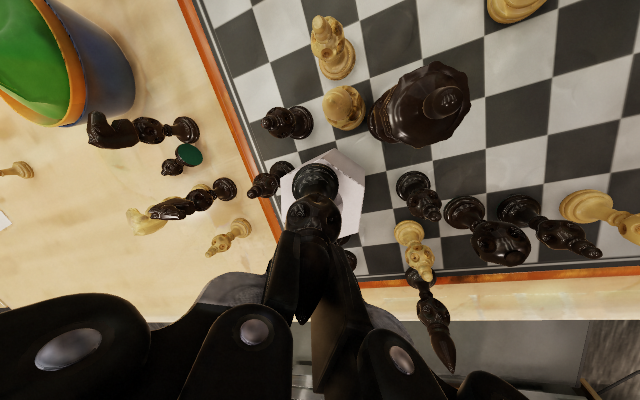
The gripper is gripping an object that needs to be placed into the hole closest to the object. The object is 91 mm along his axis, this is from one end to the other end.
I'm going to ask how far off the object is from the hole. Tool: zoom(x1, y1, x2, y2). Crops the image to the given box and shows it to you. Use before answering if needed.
zoom(120, 110, 400, 390)
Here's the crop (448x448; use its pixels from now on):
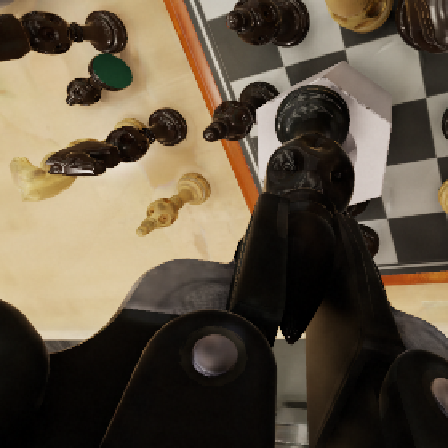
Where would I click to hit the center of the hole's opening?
[319, 153]
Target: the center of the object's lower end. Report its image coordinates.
[313, 119]
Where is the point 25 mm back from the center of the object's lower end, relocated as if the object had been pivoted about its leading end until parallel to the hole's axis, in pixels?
[297, 140]
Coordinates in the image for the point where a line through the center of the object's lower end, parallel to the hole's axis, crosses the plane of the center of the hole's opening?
[316, 116]
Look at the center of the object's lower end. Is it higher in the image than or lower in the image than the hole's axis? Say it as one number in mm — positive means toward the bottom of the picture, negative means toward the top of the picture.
-17.7
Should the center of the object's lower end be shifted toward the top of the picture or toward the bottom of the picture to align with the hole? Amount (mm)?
17.7 mm down
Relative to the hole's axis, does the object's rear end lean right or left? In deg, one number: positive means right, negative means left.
11
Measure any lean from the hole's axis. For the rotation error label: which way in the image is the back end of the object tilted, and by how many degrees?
Right, 11°
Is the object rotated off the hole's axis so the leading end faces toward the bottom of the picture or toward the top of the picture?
Up
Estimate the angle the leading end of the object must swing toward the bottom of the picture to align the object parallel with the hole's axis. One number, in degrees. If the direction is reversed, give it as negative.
6
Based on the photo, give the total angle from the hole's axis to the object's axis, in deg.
13
